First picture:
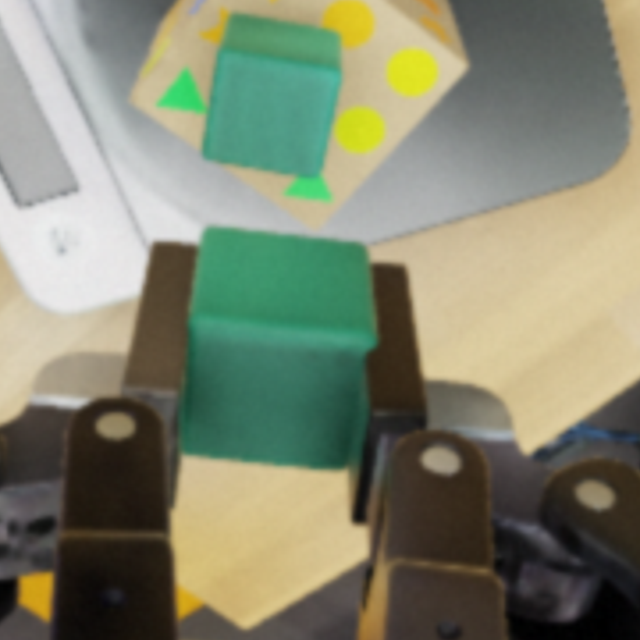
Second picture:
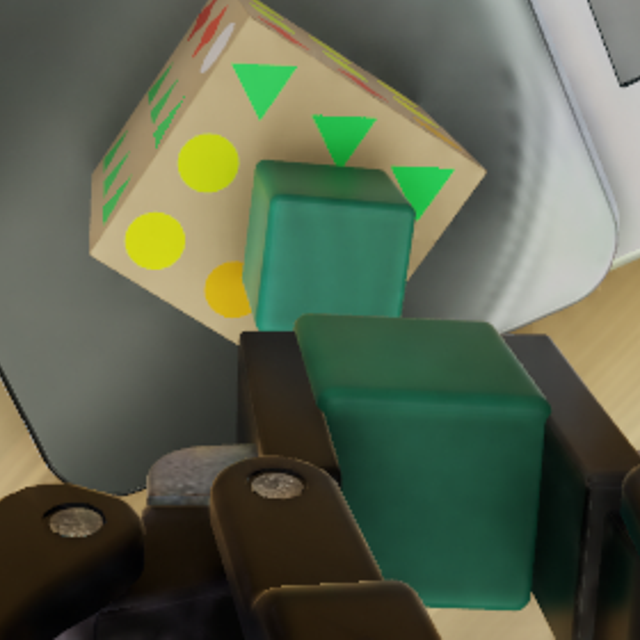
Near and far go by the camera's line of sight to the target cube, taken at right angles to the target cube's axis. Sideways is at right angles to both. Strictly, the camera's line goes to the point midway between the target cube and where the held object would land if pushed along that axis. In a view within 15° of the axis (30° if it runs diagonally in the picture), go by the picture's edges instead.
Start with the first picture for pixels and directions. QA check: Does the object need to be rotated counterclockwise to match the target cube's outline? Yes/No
No
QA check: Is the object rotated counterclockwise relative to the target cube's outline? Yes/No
Yes
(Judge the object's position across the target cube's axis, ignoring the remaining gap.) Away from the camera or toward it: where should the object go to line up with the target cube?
Toward it
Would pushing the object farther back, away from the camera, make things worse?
Yes
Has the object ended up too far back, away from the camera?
Yes
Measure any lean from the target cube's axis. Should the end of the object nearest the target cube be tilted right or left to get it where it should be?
right
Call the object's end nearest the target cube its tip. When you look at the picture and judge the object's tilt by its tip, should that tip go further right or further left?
The tip should go further right.
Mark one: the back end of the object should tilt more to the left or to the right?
left
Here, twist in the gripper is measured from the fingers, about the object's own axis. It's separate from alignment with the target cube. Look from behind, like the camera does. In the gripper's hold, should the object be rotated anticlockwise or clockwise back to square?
It should be rotated anticlockwise by 2 degrees.
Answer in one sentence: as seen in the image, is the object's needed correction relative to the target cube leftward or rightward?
Its needed correction is leftward.
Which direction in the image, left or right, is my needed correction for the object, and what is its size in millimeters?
Left, 4 mm
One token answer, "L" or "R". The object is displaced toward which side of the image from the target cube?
R
